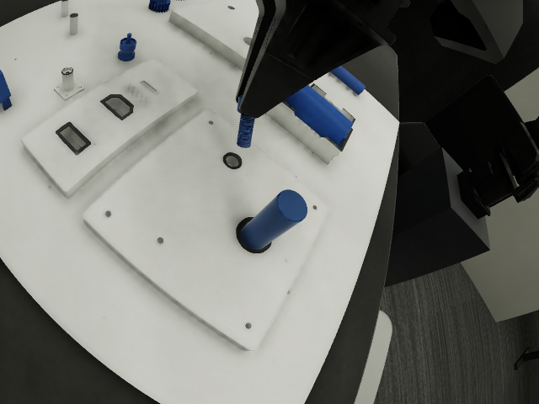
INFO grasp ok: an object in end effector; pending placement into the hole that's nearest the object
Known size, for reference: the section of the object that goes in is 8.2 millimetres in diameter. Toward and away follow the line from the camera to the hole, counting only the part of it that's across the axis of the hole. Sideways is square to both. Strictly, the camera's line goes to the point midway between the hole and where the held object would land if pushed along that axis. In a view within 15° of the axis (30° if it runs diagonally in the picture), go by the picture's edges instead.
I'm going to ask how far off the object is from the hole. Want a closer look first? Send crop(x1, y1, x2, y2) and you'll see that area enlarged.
crop(180, 90, 280, 190)
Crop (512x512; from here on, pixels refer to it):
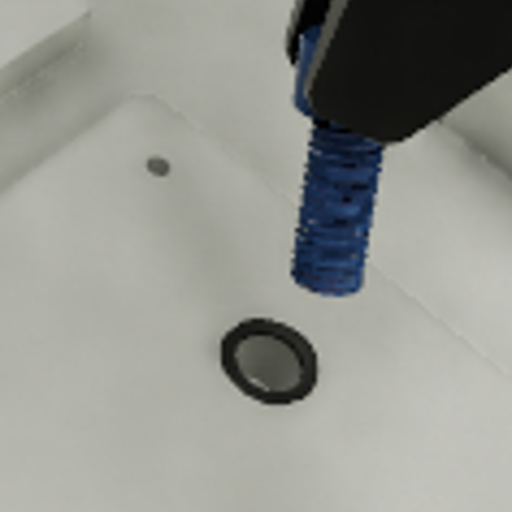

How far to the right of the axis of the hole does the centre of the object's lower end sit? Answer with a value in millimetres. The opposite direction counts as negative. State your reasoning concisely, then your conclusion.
Bottom at x=325, y=281, hole at x=270, y=361
Gap along the axis ≈ 17.7 mm
Pushed straight in, it lands at x=272, y=365
Its miss has a component of 3.7 px to the right
Scale that way ≈ 8.18 px/mm
Offset = 3.7 / 8.18 = 0.5 mm
=> 0.5

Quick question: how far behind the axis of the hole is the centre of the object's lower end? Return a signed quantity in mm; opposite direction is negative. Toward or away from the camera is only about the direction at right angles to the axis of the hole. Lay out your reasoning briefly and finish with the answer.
Bottom at x=325, y=281, hole at x=270, y=361
Gap along the axis ≈ 17.7 mm
Pushed straight in, it lands at x=272, y=365
Its miss has a component of 3.1 px toward the viewer
Scale that way ≈ 6.31 px/mm
Offset = 3.1 / 6.31 = 0.5 mm
=> -0.5

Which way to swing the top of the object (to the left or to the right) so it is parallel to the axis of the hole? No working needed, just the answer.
Right

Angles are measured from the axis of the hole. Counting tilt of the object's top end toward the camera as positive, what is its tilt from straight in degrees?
-19°
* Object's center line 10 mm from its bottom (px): x=338, y=200
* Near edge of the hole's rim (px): x=255, y=385
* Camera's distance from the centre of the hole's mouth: 17.4 cm
